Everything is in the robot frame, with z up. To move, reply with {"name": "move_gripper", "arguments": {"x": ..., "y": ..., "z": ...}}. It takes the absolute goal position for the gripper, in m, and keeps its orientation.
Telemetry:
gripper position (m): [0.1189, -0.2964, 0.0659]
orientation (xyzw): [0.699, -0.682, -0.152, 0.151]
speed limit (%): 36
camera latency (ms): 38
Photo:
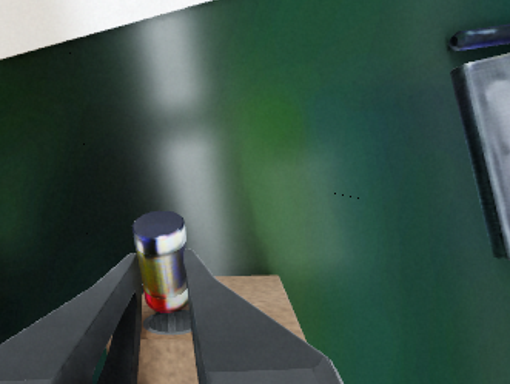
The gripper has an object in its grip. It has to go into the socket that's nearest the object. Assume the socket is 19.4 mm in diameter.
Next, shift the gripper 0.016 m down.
{"name": "move_gripper", "arguments": {"x": 0.1189, "y": -0.2964, "z": 0.0499}}
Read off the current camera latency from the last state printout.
38 ms
